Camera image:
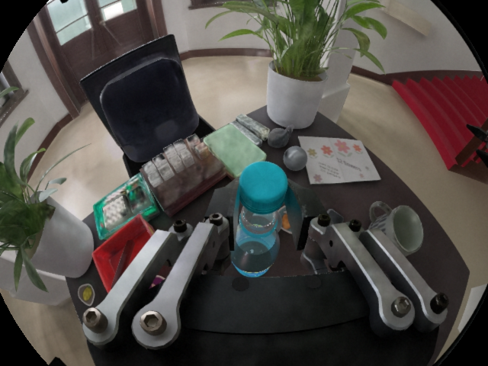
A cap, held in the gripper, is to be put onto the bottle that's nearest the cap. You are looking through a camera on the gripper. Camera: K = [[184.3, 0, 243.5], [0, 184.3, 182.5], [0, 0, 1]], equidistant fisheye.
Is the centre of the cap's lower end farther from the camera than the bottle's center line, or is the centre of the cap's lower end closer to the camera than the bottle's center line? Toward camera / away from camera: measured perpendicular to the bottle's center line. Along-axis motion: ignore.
farther
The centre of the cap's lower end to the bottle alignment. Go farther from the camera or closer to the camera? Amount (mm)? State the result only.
11.1 mm closer
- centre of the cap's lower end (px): [262, 192]
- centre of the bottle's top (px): [259, 211]
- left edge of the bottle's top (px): [242, 209]
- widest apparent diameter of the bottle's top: 35 px
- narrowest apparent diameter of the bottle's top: 32 px
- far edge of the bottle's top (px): [262, 196]
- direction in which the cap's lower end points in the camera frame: [0.02, 0.50, 0.86]
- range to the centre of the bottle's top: 12.8 cm
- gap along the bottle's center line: 7.4 mm
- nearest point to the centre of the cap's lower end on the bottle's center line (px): [260, 207]
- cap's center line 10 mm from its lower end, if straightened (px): [263, 185]
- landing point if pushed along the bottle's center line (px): [261, 197]
